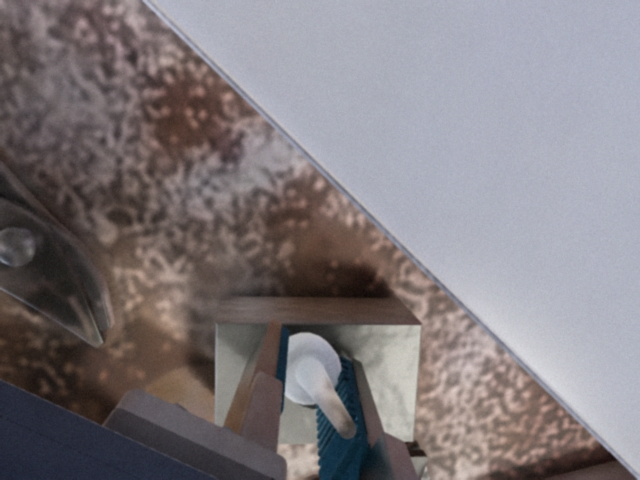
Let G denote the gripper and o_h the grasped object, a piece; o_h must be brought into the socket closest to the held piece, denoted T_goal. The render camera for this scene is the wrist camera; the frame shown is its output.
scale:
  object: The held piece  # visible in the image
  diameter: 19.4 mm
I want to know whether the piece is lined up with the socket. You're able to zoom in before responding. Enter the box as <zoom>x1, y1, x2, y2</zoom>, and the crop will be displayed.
<zoom>120, 190, 410, 480</zoom>
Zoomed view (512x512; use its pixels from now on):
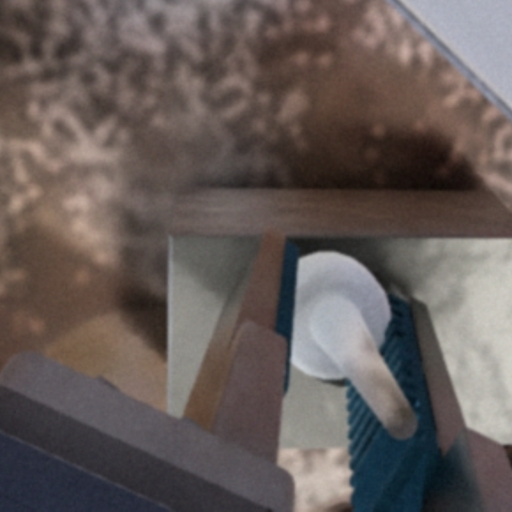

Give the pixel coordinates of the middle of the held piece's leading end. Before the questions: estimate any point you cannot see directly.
[324, 306]

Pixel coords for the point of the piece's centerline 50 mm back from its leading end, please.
[370, 375]

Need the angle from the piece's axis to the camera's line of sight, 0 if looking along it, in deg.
12°

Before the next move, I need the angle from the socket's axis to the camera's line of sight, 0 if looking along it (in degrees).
24°

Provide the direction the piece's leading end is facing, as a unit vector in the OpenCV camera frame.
[-0.14, 0.06, 0.99]

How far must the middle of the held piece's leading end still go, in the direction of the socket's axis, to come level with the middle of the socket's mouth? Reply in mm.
2.3 mm

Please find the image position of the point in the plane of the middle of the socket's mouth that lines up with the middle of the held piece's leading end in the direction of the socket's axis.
[323, 301]

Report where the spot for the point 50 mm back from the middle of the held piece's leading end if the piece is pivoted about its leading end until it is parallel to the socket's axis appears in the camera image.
[355, 462]

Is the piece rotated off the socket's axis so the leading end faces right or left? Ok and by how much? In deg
Left, 5°

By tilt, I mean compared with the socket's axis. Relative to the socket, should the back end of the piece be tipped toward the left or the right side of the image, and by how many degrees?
Toward the left side, 5 degrees

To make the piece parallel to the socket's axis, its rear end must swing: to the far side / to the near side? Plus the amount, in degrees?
Far side, 12°

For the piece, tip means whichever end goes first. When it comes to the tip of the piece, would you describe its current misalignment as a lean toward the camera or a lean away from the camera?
Away

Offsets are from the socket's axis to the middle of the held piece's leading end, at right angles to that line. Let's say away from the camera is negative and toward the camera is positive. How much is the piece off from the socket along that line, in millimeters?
+6.4 mm
